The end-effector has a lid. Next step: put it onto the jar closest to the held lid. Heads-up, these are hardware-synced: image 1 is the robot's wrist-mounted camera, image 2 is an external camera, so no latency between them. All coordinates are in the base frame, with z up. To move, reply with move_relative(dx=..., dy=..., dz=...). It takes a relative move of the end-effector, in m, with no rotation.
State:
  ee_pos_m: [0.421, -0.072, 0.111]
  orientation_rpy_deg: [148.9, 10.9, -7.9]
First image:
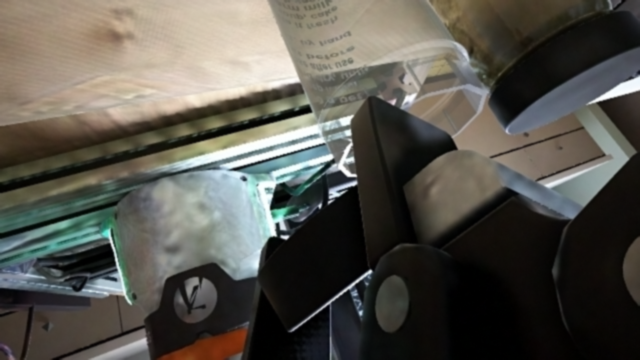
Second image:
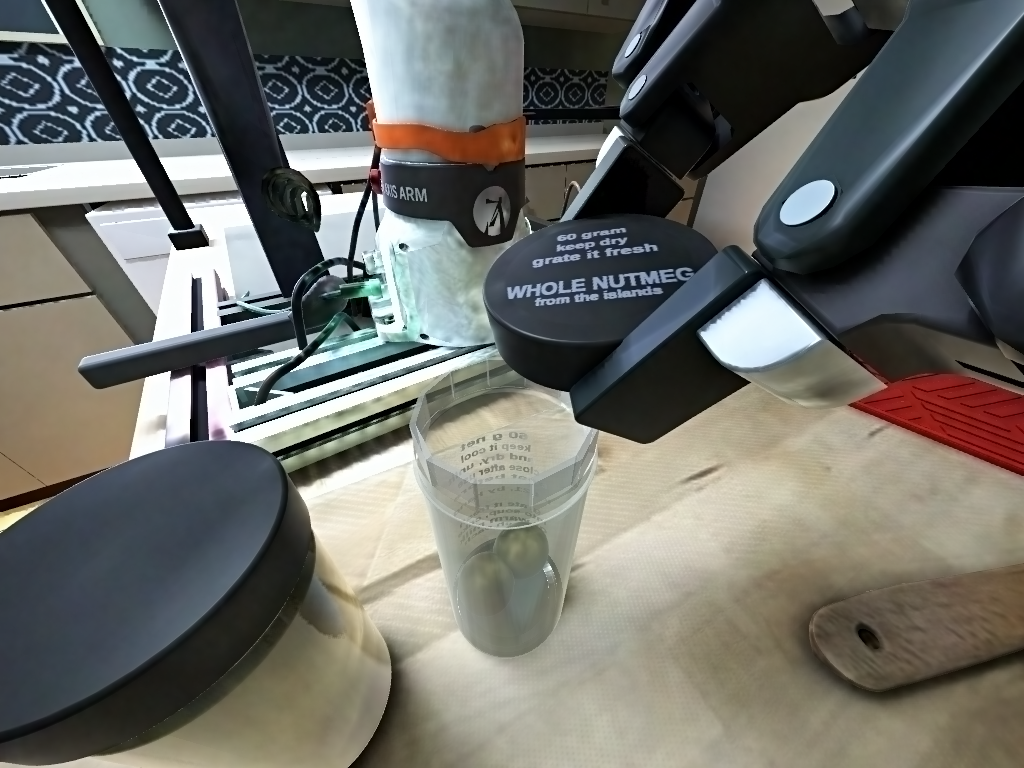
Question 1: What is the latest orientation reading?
[148.9, 10.9, -7.9]
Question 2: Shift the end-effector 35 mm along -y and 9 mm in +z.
move_relative(dx=0.000, dy=-0.035, dz=0.009)
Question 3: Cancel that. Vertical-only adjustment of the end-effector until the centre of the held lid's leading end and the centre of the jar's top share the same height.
move_relative(dx=0.000, dy=0.000, dz=-0.016)
